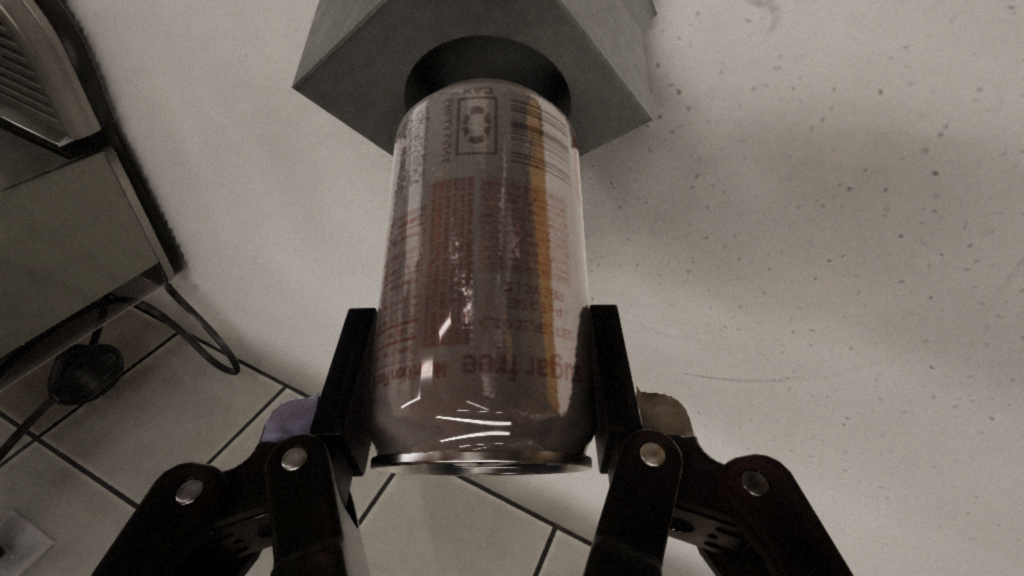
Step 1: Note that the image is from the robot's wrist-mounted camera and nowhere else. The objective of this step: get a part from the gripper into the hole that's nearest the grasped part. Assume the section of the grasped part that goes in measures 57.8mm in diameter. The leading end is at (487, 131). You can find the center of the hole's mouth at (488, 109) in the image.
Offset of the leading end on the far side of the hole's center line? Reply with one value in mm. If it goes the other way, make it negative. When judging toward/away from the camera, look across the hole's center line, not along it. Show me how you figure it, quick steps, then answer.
Leading end at (487, 131), hole at (488, 109)
Gap along the axis ≈ 16.7 mm
Pushed straight in, it lands at (489, 94)
Its miss has a component of 15.1 px nearer to the camera
Scale that way ≈ 2.24 px/mm
Offset = 15.1 / 2.24 = 6.7 mm
Answer: -6.7

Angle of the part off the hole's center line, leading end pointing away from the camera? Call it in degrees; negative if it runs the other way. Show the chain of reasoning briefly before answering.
Leading end at (487, 131)
50 mm back along its center line: (485, 269)
If it were straight, that would be at (478, 263)
The difference has a component of 6.2 px further from the camera
At about 1.72 px/mm, that's 6.2 / 1.72 = 3.6 mm
Its rear end leans asin(3.6 / 50) = 4° that way, so its leading end points nearer to the camera
Answer: -4

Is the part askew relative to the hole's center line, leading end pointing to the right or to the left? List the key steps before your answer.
Leading end at (487, 131)
50 mm back along its center line: (485, 269)
If it were straight, that would be at (478, 263)
The difference has a component of 7.2 px to the right
At about 3.51 px/mm, that's 7.2 / 3.51 = 2.1 mm
Its rear end leans asin(2.1 / 50) = 2° that way, so its leading end points to the left
Answer: Left

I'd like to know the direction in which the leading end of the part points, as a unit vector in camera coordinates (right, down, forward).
[-0.01, -0.92, 0.39]

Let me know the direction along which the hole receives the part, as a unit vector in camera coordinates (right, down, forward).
[0.03, -0.89, 0.46]

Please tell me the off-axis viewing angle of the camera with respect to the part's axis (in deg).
50
